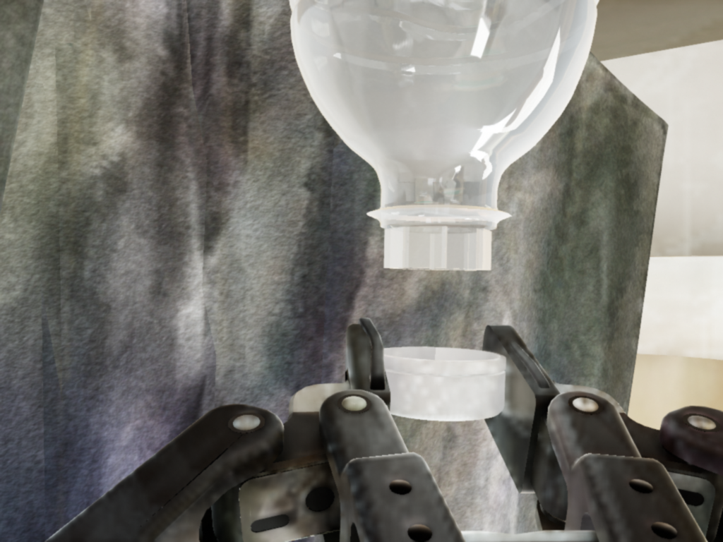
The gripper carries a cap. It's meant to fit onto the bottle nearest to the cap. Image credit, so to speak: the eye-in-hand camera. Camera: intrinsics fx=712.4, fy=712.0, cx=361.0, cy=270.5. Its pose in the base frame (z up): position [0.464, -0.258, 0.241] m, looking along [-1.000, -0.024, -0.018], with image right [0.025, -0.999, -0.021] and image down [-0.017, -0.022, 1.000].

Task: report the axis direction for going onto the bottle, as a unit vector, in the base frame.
[0.00, 0.00, -1.00]

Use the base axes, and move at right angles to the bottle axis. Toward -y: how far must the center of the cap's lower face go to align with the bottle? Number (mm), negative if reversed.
-1

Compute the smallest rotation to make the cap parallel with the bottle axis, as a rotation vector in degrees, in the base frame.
[0, 1, 0]

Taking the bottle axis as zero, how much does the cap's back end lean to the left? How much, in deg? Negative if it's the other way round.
0

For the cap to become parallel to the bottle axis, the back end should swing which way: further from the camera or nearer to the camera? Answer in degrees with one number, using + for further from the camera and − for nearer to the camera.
-1

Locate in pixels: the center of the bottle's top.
(437, 269)

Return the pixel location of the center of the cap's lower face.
(439, 353)

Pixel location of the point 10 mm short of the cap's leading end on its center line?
(437, 399)

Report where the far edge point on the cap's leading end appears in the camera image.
(439, 347)

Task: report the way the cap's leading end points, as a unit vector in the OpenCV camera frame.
[0.03, -1.00, 0.01]

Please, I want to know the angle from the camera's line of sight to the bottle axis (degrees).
89°

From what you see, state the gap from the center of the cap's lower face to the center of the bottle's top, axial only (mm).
18 mm

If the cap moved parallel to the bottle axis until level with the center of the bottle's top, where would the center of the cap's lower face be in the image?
(440, 269)

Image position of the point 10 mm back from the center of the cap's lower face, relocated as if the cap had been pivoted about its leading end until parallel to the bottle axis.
(438, 399)
